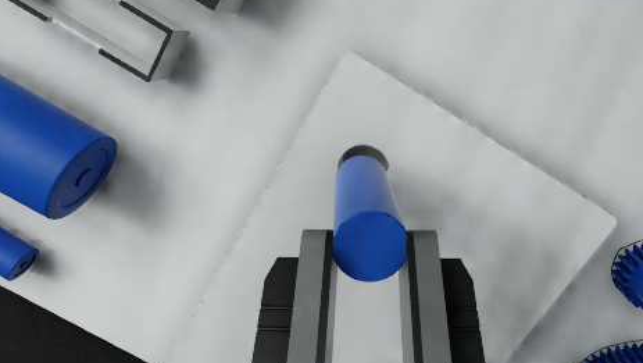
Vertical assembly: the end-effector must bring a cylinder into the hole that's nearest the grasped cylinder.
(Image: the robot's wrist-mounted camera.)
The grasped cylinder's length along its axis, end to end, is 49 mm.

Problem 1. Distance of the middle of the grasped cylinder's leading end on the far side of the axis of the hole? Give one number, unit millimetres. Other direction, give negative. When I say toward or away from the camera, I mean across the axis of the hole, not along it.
0.0
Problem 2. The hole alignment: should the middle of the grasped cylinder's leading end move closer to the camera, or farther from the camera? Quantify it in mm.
0.0 mm
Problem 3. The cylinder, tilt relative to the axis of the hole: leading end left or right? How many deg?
Left, 6.4°
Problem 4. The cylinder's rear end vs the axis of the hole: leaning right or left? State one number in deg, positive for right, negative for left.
6.4
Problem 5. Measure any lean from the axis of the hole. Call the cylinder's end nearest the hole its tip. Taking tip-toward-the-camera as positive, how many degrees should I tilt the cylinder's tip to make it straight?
1.8 degrees
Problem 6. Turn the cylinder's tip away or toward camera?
toward
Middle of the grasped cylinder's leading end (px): [361, 180]
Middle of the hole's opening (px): [363, 170]
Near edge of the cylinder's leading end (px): [367, 155]
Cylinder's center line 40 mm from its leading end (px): [368, 230]
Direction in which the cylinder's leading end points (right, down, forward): [-0.07, -0.25, 0.96]
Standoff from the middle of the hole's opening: 12.1 mm
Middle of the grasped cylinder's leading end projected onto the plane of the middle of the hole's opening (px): [363, 170]
